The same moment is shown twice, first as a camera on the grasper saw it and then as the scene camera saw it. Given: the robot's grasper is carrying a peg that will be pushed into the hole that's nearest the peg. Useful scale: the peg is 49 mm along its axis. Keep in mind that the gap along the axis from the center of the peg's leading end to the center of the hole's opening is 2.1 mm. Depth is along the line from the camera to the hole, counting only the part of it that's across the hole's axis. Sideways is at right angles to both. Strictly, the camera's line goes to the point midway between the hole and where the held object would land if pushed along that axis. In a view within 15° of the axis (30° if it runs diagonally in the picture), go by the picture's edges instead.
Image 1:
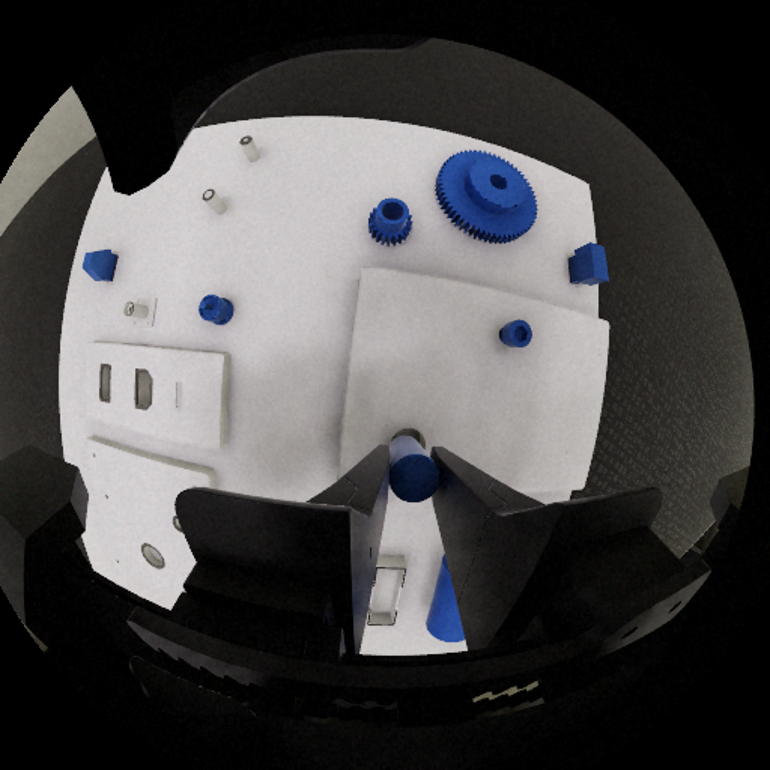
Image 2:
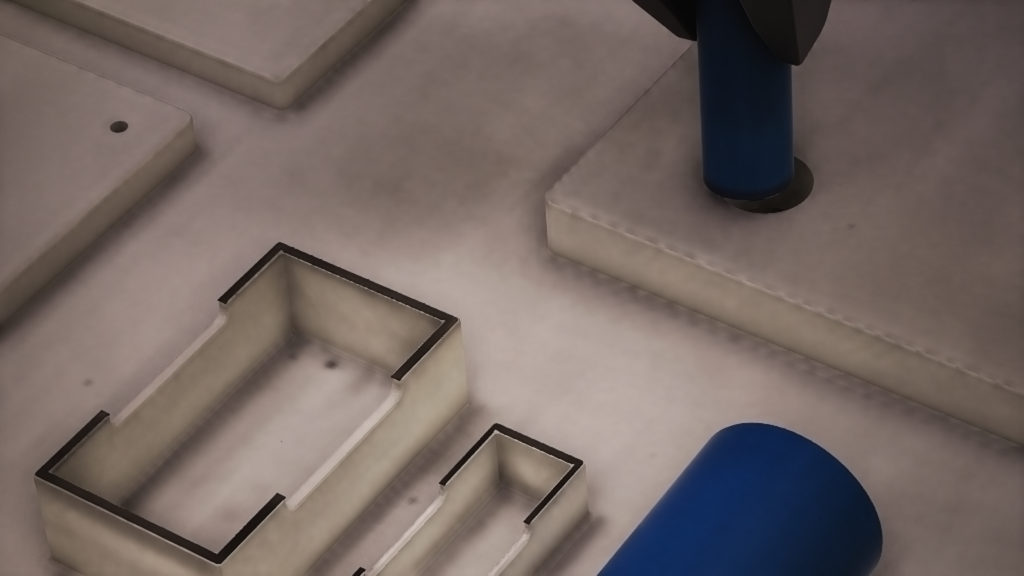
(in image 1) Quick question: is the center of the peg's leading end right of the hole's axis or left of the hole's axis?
left

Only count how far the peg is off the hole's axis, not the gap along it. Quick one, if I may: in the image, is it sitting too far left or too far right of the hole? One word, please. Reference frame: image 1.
left

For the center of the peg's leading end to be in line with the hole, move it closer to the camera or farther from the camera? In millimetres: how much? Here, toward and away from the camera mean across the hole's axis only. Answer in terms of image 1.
1.3 mm closer

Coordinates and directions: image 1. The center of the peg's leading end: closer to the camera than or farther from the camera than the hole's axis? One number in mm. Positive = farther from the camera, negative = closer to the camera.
1.3

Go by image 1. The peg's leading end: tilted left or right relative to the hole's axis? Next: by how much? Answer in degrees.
1° right

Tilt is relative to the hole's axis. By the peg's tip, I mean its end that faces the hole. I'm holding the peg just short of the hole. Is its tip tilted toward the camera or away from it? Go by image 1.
Away from the camera.

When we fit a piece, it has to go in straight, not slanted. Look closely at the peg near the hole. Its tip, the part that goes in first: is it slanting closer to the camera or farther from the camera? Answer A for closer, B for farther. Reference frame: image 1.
B

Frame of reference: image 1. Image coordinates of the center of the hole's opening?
x=408, y=445

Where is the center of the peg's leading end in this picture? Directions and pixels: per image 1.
x=404, y=452

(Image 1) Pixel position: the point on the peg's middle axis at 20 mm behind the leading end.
x=407, y=460

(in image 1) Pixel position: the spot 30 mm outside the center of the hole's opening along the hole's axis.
x=420, y=466

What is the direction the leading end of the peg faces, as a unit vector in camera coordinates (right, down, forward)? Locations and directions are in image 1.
[0.00, 0.05, 1.00]

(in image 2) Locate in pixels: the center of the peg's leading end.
x=748, y=177

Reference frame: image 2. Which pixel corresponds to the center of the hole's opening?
x=765, y=181

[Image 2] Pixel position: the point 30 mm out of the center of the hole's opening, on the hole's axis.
x=763, y=47

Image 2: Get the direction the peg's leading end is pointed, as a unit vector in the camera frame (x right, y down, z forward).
[0.07, 0.82, 0.56]

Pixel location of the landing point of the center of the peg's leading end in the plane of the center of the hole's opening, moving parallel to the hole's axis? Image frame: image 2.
x=748, y=186

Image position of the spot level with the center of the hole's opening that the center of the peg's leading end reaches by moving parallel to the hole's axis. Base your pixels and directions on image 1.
x=403, y=450
